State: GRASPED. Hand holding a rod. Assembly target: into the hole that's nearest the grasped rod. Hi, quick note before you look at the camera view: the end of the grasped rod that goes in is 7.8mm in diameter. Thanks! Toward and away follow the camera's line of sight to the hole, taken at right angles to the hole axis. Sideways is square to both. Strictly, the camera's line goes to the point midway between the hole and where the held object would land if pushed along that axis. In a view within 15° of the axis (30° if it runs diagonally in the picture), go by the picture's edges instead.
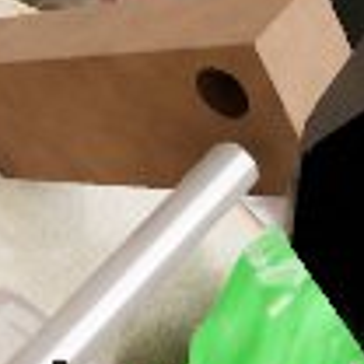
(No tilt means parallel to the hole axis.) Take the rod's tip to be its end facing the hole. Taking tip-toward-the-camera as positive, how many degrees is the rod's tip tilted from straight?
7 degrees
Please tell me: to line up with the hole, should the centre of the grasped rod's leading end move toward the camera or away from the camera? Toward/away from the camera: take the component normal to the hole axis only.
Toward
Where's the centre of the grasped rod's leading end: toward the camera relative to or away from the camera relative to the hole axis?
Away
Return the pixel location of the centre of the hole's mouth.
(222, 93)
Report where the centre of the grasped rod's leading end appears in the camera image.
(240, 158)
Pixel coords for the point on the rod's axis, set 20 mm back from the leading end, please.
(151, 253)
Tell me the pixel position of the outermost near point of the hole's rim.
(234, 78)
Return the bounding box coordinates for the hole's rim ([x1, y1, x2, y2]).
[195, 67, 249, 119]
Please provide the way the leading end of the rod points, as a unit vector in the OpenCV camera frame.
[0.65, -0.62, 0.43]
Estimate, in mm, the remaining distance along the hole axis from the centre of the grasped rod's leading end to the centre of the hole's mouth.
4.4 mm
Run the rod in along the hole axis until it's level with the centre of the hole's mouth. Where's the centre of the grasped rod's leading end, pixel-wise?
(256, 139)
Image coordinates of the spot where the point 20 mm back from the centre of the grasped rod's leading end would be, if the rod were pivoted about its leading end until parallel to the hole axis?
(160, 252)
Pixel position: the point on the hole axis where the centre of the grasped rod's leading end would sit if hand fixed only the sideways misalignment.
(205, 112)
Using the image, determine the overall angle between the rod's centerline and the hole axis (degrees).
7°
